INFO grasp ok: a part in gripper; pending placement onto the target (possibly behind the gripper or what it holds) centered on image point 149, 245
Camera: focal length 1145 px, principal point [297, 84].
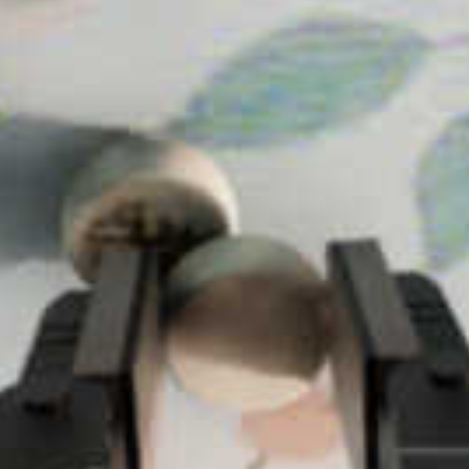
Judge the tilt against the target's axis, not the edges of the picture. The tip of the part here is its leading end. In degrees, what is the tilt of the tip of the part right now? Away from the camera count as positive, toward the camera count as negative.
+6°
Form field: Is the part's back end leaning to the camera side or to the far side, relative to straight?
The back end leans 6° to the camera side.
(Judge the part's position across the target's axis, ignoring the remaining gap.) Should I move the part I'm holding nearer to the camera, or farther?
I should move it nearer.
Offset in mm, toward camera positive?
-8.6 mm
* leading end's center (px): [243, 302]
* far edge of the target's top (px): [150, 311]
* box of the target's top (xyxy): [64, 175, 234, 310]
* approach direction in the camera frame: [-0.07, -0.50, 0.86]
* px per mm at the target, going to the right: 7.2
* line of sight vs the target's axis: 38°
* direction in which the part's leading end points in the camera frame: [-0.07, -0.41, 0.91]
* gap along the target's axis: 0.0021 m
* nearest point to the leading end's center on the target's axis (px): [148, 255]
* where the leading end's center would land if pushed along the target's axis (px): [243, 292]
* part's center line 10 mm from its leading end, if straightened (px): [246, 350]
